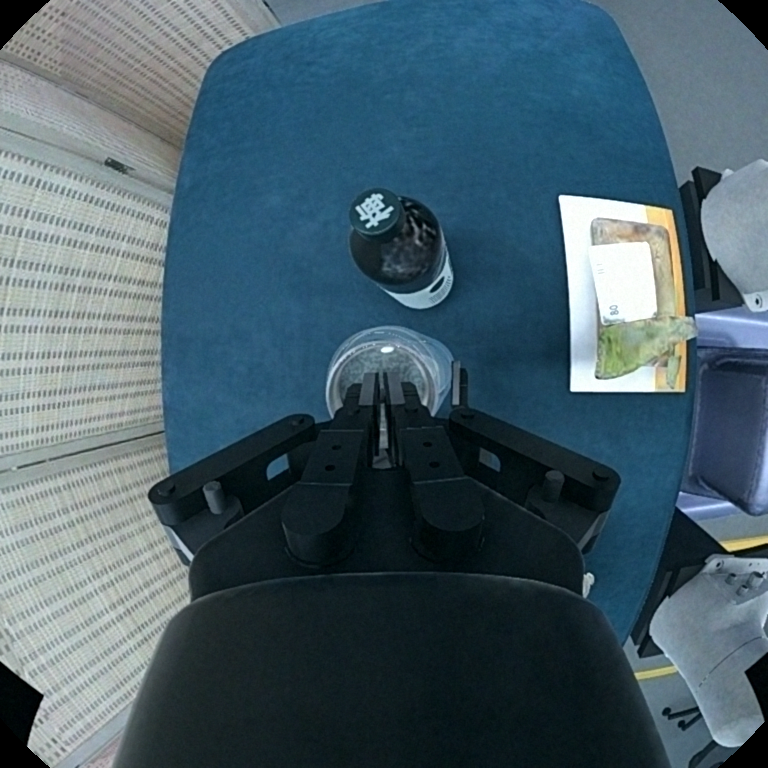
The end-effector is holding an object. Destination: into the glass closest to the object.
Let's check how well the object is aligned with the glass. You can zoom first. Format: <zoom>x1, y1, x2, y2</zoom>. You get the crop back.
<zoom>260, 290, 450, 480</zoom>
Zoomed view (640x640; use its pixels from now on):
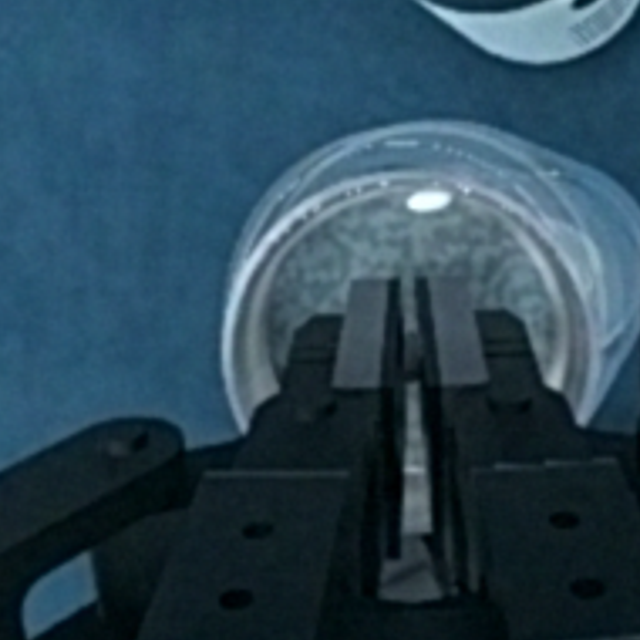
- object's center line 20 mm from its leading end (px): [411, 356]
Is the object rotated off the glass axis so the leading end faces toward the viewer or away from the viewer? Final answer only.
away
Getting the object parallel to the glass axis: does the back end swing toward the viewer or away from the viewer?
away
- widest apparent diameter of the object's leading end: 313 px
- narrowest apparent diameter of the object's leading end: 301 px
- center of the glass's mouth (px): [400, 320]
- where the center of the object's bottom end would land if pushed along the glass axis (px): [423, 315]
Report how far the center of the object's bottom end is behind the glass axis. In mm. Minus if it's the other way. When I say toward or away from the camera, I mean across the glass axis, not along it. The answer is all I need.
-3.8
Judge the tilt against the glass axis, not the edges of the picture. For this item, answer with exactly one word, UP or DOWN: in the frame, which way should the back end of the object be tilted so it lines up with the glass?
UP
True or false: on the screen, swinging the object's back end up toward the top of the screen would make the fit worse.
False
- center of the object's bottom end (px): [410, 320]
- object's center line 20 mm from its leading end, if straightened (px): [373, 332]
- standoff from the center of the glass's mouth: 8.4 mm
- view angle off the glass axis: 16°
